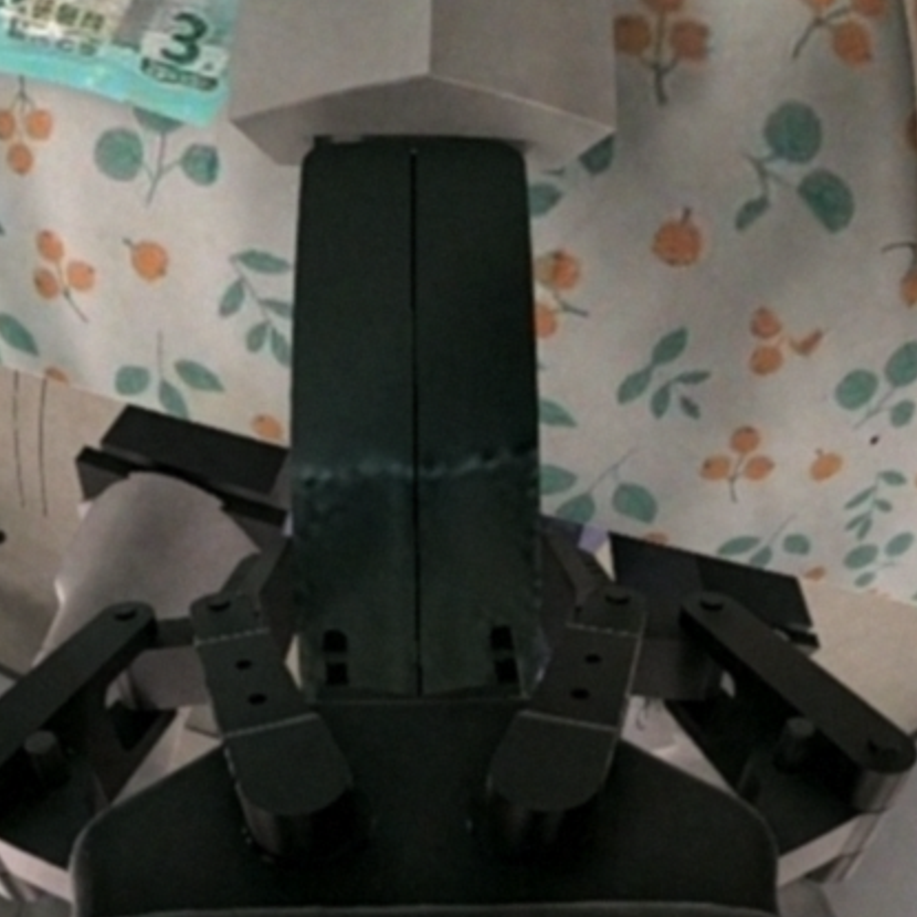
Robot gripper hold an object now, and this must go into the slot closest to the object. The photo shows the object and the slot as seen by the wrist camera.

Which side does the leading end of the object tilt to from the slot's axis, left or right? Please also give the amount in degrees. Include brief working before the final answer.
Leading end at [413, 154]
50 mm back along its center line: [413, 318]
If it were straight, that would be at [410, 323]
The difference has a component of 3.2 px right
At about 3.61 px/mm, that's 3.2 / 3.61 = 0.9 mm
Its rear end leans asin(0.9 / 50) = 1° that way, so its leading end points left
=> Left, 1 degree

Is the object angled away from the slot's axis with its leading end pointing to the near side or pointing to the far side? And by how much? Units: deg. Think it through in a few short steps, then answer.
If it were straight, the object would be seen about 77° from end-on
It's seen about 59° from end-on
Its rear end leans 77 - 59 = 18° to the near side, so its leading end points to the far side
=> Far side, 18 degrees
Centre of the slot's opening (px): [420, 142]
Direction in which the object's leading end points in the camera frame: [-0.01, -1.00, 0.04]
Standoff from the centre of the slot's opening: 3.7 mm
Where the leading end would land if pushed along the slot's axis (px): [413, 142]
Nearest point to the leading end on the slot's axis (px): [420, 154]
